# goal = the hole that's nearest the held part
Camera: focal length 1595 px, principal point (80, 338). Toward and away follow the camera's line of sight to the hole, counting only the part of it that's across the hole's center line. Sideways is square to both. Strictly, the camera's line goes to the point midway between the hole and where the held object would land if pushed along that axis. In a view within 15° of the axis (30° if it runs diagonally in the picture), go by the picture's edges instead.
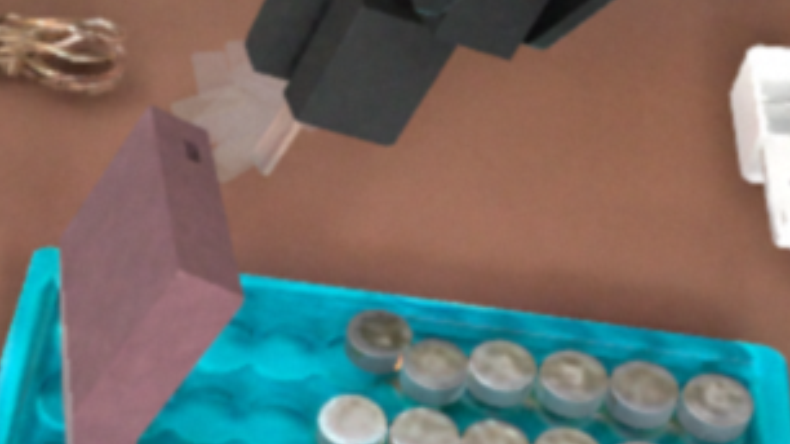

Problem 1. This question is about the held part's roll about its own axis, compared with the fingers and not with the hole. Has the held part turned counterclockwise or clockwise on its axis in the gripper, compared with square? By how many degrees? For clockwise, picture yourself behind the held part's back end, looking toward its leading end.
Can't tell exactly from this view: somewhere between 19° clockwise and 22° counterclockwise. A closer look or another angle would help.

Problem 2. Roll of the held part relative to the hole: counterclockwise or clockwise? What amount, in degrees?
Can't tell exactly from this view: somewhere between 3° counterclockwise and 44° counterclockwise. I'd look again from closer, or from another side.

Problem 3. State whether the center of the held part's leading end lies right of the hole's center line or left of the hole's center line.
Right

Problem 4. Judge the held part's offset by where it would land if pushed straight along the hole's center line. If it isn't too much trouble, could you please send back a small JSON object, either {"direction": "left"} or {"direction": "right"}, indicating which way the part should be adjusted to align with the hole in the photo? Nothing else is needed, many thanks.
{"direction": "left"}

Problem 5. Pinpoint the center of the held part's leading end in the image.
(258, 166)

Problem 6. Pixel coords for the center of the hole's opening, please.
(192, 151)

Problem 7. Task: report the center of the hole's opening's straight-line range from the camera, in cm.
22.9 cm

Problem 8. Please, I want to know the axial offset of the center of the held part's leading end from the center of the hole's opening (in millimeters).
3.8

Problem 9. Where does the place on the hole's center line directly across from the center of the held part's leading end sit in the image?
(206, 131)

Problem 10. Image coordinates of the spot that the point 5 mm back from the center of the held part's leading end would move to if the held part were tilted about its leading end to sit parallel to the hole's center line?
(278, 139)

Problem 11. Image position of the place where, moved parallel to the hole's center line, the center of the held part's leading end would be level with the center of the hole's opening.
(244, 186)

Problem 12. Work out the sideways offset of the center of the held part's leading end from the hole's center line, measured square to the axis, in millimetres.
8.9
